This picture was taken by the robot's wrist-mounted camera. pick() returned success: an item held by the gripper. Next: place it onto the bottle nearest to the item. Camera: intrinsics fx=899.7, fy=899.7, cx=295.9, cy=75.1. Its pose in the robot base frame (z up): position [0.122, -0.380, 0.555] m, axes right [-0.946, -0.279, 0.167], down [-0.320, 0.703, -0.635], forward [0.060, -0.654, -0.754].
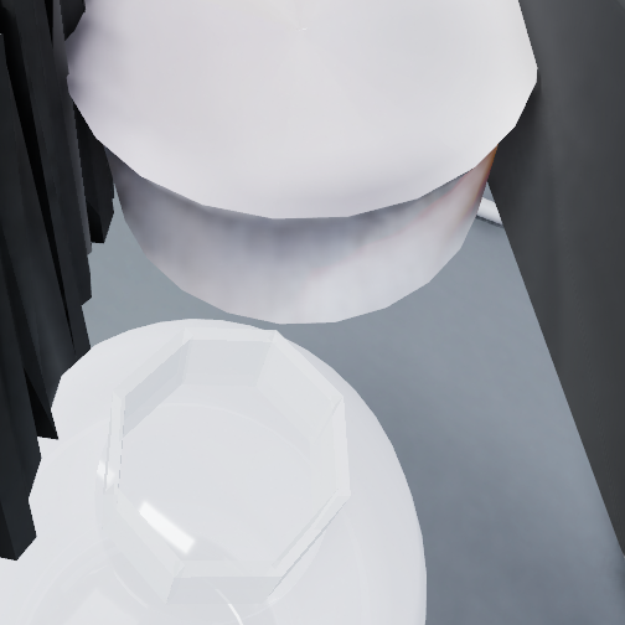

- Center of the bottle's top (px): (230, 441)
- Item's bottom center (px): (299, 157)
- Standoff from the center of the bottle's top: 31.0 mm

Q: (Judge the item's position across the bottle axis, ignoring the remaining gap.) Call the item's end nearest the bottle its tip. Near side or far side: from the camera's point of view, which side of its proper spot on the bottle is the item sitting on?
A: Far side
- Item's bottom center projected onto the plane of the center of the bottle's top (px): (253, 312)

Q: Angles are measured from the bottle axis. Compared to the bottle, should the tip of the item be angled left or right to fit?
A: Left.

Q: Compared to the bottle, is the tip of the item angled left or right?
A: Right.
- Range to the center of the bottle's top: 10.0 cm

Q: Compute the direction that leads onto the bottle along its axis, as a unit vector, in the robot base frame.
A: [0.00, 0.00, -1.00]
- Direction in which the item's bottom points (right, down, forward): [0.00, 0.67, 0.74]

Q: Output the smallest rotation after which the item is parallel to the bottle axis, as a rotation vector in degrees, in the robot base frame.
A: [0, -10, 0]
